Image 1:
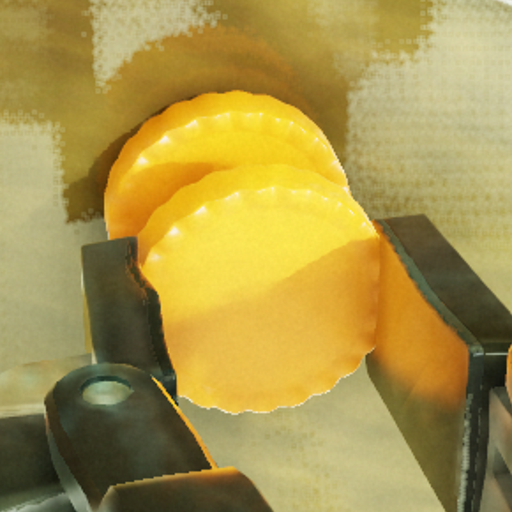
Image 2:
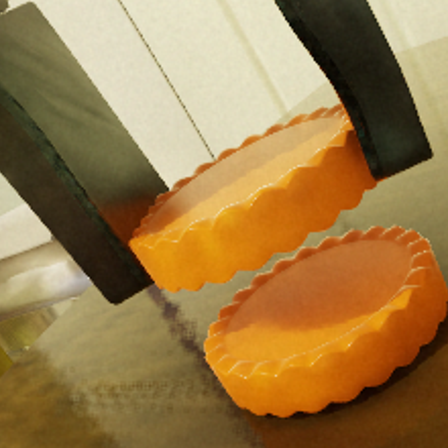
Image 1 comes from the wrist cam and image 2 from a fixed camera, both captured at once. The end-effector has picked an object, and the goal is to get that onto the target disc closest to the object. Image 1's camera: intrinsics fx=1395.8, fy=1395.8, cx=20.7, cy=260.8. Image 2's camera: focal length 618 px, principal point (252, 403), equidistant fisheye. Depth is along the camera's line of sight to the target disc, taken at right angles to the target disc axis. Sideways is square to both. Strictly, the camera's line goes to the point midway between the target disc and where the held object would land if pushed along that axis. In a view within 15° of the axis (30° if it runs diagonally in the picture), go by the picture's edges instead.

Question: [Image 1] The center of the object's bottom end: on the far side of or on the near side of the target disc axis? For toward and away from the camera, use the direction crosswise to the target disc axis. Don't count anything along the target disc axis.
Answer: Far side
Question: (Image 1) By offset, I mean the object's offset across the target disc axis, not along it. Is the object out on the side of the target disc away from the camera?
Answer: Yes
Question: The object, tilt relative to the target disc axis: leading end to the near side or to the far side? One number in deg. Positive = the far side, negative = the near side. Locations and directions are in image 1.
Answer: 1
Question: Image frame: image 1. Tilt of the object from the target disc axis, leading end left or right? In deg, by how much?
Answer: Left, 1°
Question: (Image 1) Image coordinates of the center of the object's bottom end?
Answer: (250, 277)
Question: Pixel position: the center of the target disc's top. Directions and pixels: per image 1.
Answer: (230, 223)
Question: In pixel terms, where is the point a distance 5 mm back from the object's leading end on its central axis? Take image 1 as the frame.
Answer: (258, 298)
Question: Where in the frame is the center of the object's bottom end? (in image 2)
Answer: (267, 213)
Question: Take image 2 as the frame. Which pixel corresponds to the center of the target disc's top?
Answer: (311, 290)
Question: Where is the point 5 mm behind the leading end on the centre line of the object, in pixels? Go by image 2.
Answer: (247, 179)
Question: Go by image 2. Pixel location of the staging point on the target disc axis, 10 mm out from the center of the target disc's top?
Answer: (275, 223)
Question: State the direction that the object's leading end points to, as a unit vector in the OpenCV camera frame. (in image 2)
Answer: [0.49, 0.71, 0.51]
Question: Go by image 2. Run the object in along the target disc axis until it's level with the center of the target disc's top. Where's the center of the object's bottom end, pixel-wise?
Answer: (307, 286)
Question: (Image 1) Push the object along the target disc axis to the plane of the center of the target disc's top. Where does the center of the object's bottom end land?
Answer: (235, 233)
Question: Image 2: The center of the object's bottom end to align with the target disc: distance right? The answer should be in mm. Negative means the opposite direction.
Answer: 0
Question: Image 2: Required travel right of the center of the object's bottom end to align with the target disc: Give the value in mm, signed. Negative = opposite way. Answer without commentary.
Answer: 0
